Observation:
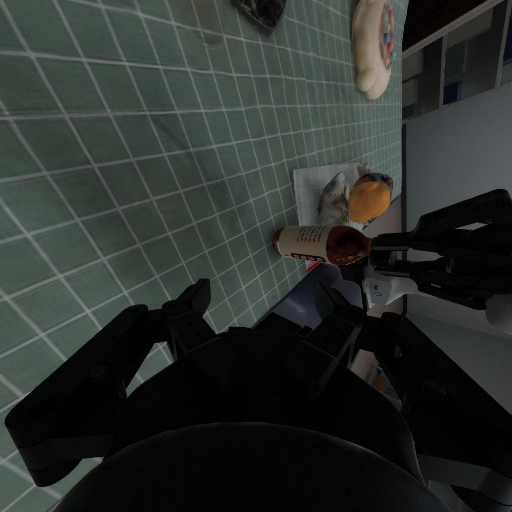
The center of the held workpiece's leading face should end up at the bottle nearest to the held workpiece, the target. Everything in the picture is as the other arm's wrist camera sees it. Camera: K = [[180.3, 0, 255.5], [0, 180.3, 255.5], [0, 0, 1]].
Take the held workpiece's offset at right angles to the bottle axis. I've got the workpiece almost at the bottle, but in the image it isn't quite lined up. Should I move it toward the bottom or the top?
top
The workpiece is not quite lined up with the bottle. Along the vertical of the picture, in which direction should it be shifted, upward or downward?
Upward
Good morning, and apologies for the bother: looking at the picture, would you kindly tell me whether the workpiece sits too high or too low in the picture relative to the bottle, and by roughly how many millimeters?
Too low, by 10 mm
